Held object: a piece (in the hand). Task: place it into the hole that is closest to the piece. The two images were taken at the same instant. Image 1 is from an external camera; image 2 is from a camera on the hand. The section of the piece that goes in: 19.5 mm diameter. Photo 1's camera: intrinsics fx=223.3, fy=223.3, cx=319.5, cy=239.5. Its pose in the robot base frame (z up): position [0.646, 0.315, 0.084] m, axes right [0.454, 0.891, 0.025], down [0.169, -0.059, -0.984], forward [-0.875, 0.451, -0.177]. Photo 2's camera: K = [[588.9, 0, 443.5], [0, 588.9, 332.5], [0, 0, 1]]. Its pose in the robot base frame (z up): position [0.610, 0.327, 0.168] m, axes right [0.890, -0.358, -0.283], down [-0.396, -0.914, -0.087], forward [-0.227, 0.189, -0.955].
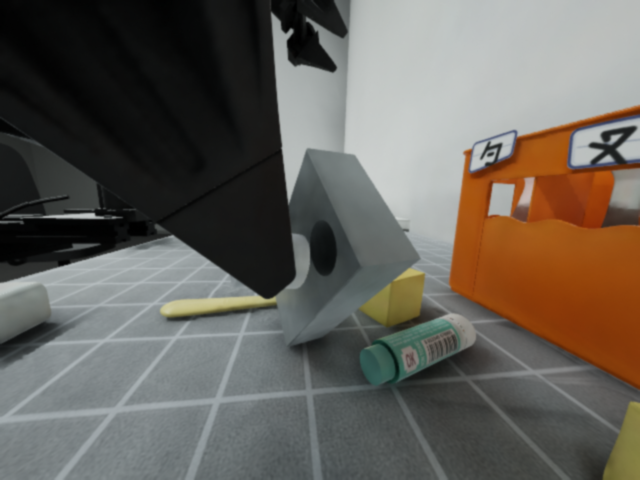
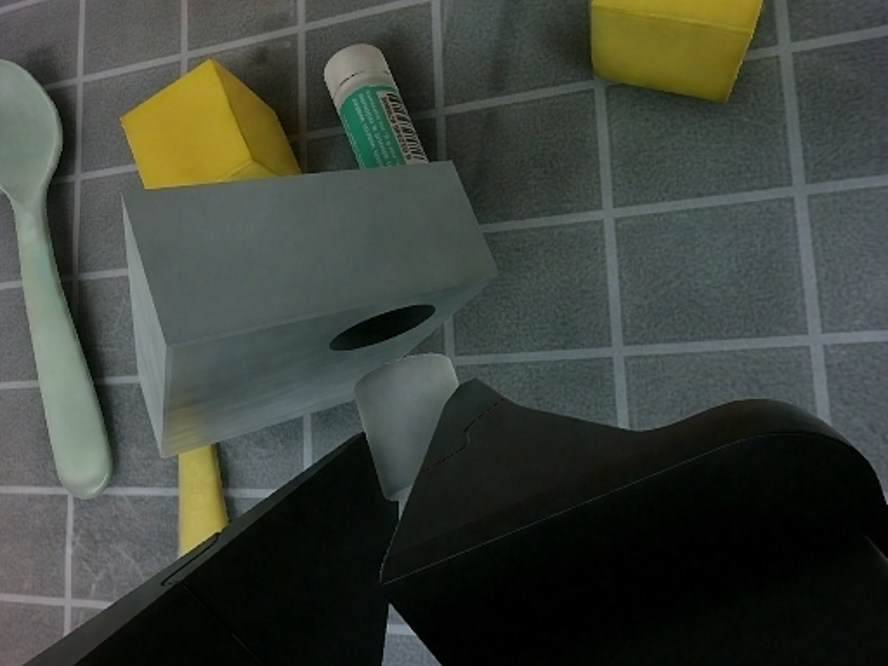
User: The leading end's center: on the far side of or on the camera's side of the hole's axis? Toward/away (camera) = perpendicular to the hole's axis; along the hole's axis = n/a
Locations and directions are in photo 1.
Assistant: Far side
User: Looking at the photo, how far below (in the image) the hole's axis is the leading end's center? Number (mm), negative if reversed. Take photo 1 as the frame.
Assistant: 3.9
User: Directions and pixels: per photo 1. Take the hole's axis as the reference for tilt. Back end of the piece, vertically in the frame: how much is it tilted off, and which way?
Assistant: 10°, up
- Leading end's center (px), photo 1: [297, 261]
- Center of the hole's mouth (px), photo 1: [321, 248]
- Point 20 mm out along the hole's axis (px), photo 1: [267, 252]
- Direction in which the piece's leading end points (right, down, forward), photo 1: [0.87, 0.13, 0.48]
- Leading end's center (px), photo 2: [402, 376]
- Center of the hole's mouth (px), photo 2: [382, 328]
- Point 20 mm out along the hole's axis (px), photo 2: [420, 430]
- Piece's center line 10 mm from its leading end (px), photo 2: [417, 425]
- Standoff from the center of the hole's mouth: 9.0 mm
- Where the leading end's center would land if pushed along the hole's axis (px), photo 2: [386, 333]
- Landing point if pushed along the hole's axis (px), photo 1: [320, 258]
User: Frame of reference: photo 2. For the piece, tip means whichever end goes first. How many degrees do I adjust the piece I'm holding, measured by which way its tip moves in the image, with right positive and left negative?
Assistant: -3°
